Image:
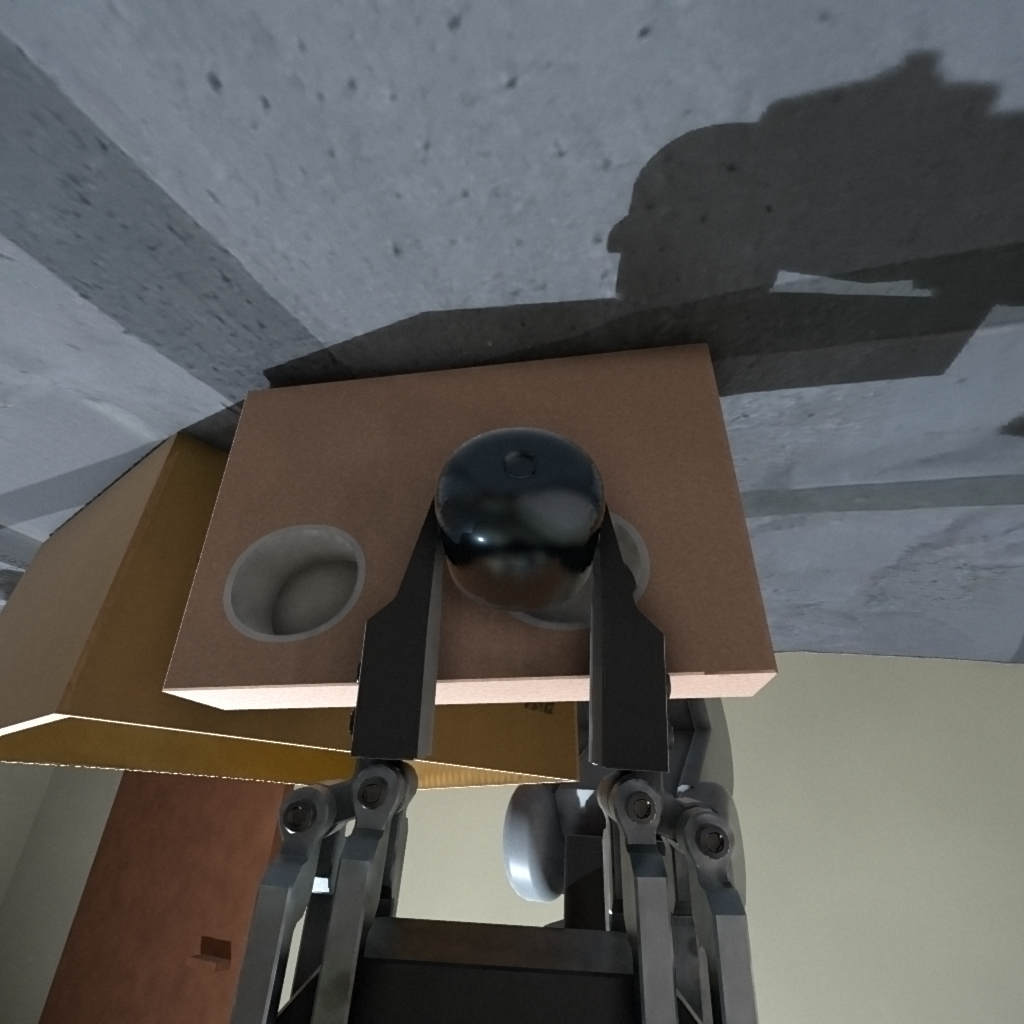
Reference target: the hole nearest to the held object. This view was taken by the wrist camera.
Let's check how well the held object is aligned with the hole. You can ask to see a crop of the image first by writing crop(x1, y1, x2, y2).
crop(370, 290, 790, 710)
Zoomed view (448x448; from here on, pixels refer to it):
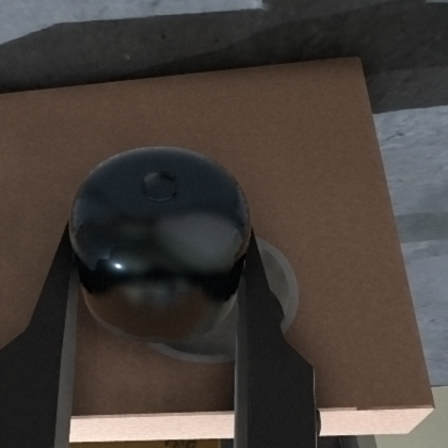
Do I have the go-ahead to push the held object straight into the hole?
Not yet. Swing the held object's back end 8.1° left, pivoting on its leading end. Move the held object 11.6 mm right and 2.8 mm toward the camera. Then push it straight in.
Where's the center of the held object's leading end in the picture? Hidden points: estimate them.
[159, 282]
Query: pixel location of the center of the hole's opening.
[211, 292]
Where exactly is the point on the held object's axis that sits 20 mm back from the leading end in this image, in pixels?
[159, 242]
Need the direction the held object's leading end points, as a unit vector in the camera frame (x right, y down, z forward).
[0.01, 0.49, 0.87]
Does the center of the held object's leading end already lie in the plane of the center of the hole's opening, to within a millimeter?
No
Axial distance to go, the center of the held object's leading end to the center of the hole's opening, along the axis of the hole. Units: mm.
7.7 mm
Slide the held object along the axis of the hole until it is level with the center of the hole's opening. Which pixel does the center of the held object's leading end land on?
[164, 294]
